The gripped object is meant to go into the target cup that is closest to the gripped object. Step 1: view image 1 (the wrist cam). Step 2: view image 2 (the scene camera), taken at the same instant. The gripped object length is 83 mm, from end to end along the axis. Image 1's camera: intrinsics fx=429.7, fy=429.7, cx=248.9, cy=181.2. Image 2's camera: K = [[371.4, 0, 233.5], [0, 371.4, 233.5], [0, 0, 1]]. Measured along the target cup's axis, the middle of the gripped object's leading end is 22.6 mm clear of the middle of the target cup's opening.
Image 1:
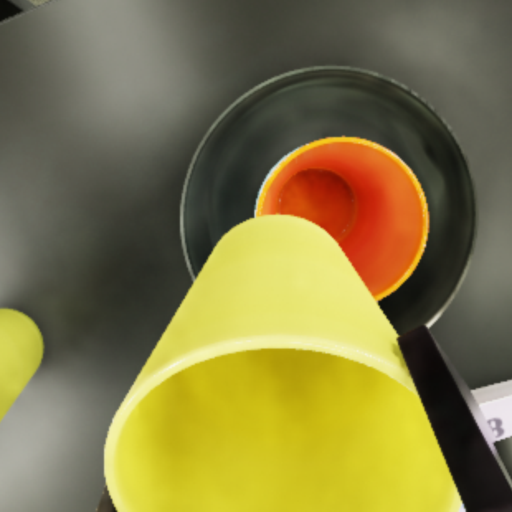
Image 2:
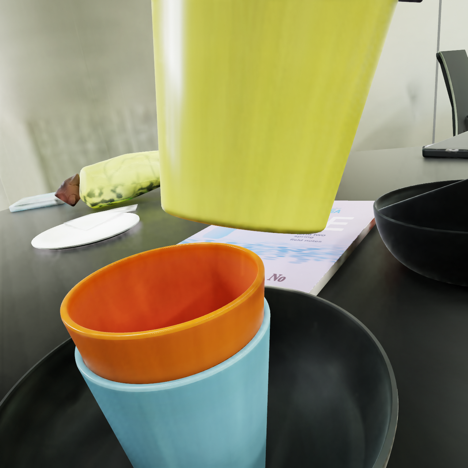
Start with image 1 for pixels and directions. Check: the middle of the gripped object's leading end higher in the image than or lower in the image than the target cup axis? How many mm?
lower, 17.9 mm
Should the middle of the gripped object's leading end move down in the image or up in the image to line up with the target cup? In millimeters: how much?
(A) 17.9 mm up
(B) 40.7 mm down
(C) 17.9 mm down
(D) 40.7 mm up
A
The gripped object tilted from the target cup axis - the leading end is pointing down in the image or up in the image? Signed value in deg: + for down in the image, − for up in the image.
-18
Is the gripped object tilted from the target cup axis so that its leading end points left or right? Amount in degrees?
right, 2°
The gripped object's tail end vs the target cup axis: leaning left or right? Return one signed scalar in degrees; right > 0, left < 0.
-2
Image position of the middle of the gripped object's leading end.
(277, 275)
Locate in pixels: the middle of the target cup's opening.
(342, 223)
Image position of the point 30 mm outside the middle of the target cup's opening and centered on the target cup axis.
(358, 233)
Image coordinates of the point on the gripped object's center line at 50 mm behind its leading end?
(279, 370)
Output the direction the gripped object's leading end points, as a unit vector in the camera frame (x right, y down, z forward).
[0.05, -0.34, 0.94]
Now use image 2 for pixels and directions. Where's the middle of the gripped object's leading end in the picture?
(242, 219)
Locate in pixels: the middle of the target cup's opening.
(165, 277)
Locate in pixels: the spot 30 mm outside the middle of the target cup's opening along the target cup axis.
(149, 204)
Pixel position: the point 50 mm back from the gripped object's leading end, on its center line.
(262, 65)
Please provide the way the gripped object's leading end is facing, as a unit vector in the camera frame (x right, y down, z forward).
[-0.13, 0.98, 0.15]
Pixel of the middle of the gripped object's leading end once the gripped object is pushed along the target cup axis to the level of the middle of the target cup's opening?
(251, 279)
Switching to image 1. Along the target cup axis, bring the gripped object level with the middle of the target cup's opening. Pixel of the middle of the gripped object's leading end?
(274, 263)
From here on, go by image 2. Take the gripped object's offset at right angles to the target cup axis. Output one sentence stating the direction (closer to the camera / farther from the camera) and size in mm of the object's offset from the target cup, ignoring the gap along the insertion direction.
The object is 16.3 mm closer to the camera.
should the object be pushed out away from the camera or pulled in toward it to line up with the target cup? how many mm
pushed out away from the camera, 16.3 mm
